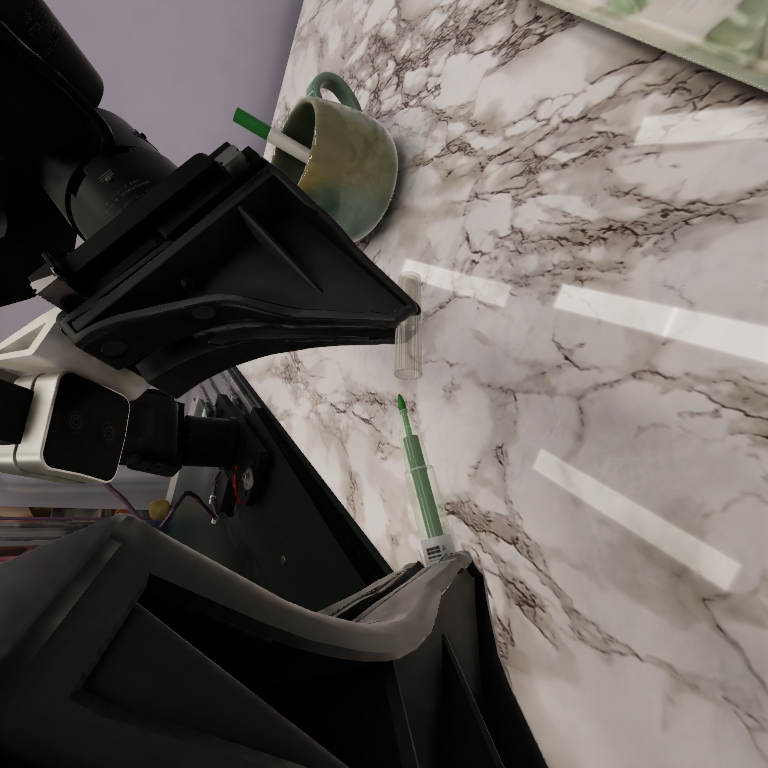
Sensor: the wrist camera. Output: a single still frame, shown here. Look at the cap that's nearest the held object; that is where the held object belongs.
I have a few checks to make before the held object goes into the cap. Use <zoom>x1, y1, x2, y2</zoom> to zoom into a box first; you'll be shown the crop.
<zoom>340, 360, 460, 480</zoom>
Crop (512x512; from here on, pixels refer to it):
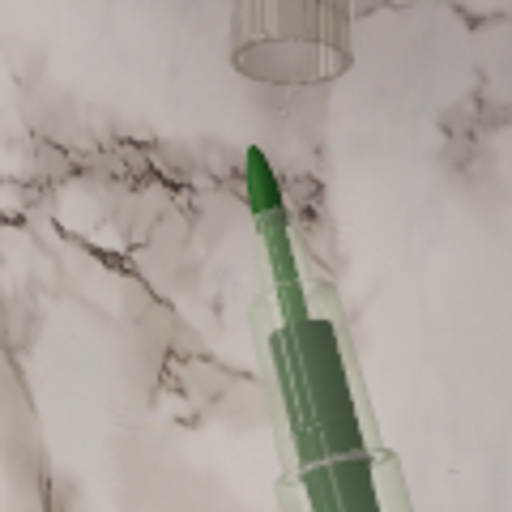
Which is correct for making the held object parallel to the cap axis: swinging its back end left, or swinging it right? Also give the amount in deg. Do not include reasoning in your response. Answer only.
Left, 14°
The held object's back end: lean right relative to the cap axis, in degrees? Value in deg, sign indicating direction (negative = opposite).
14
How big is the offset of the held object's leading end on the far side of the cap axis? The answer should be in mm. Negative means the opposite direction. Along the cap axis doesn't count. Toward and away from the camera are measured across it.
-1.3
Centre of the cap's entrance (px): [291, 61]
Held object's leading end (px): [251, 145]
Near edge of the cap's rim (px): [292, 40]
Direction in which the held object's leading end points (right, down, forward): [-0.22, -0.89, 0.39]
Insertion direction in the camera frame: [0.03, -0.93, 0.37]
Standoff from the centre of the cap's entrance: 8.0 mm
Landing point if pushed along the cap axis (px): [253, 54]
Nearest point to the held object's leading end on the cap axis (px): [290, 151]
